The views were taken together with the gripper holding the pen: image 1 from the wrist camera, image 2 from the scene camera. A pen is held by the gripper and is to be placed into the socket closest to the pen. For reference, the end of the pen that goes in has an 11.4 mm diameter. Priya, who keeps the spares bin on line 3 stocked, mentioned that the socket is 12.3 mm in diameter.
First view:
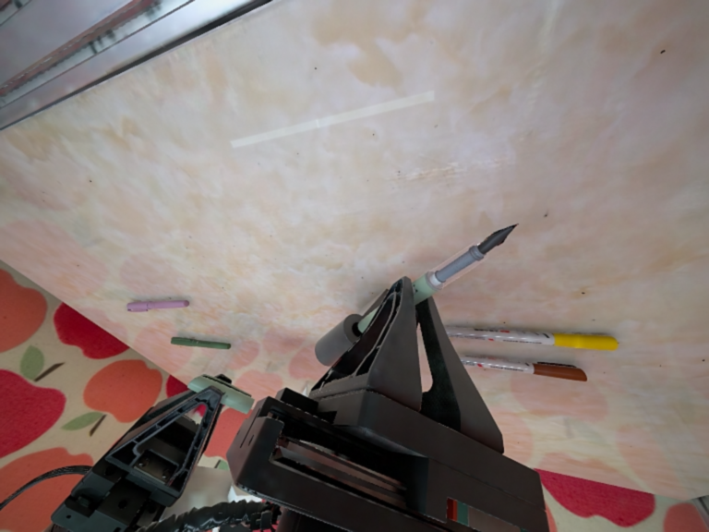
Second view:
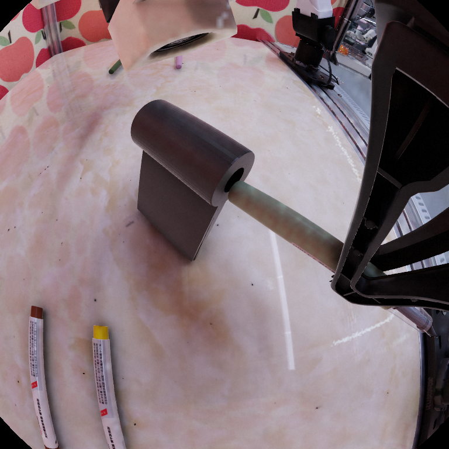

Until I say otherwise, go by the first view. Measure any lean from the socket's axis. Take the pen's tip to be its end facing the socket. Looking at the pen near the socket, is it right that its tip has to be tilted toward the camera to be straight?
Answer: Yes
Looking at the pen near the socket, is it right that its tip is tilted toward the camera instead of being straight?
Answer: No
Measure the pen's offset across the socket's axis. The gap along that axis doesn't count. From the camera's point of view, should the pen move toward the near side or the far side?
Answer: Toward the near side.
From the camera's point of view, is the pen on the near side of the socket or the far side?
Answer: The far side.
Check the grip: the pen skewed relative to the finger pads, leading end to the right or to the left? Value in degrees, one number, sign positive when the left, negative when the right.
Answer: 0
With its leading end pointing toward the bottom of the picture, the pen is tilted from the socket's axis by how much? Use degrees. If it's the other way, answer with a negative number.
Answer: -1
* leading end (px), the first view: (362, 327)
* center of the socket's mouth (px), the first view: (358, 329)
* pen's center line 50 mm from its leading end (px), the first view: (400, 302)
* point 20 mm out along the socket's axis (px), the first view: (373, 319)
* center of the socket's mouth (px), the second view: (234, 180)
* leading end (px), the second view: (233, 189)
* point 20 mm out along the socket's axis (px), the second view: (274, 211)
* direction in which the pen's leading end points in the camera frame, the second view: [-0.80, -0.54, 0.27]
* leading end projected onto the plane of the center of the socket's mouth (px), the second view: (229, 187)
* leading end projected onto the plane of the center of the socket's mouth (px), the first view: (361, 328)
